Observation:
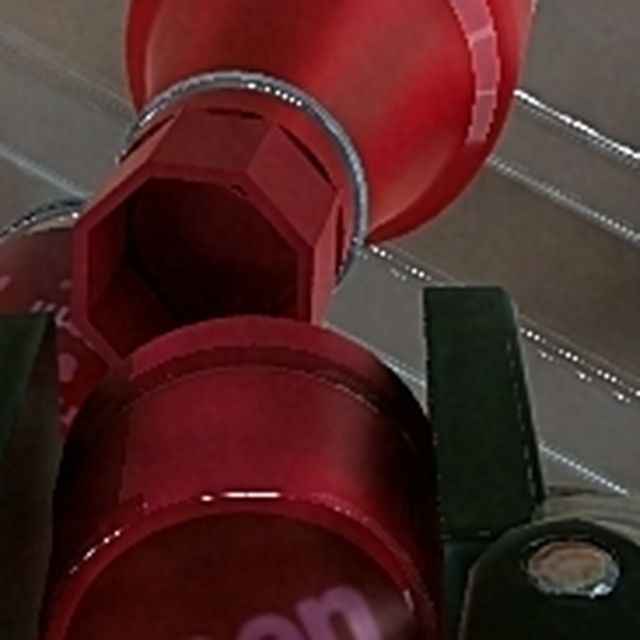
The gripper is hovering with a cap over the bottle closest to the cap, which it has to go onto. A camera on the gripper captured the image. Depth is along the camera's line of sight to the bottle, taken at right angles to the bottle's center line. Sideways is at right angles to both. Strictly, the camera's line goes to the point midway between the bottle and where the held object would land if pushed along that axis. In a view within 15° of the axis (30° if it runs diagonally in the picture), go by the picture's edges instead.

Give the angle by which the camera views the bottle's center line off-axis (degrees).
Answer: 29.0°

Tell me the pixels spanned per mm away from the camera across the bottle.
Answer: 10.4

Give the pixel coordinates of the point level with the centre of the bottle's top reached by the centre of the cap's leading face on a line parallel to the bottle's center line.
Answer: [315, 321]

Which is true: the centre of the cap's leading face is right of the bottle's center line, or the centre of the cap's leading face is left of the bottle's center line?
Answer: right

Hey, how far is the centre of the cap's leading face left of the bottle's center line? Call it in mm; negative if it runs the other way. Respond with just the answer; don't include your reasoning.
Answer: -11.5

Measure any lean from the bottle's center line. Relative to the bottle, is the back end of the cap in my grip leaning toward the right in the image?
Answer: Yes

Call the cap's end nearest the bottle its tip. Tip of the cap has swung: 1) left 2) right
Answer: 1

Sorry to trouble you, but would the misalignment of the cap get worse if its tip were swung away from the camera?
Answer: No

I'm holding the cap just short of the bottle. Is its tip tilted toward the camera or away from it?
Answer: Toward the camera.

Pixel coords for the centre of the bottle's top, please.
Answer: [190, 286]

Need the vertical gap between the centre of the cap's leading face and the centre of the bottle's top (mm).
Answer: 26.5 mm

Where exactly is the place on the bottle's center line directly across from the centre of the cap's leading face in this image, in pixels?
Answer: [104, 443]

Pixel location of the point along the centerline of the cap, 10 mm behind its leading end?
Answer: [246, 585]

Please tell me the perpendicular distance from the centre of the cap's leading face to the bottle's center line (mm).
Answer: 11.7 mm
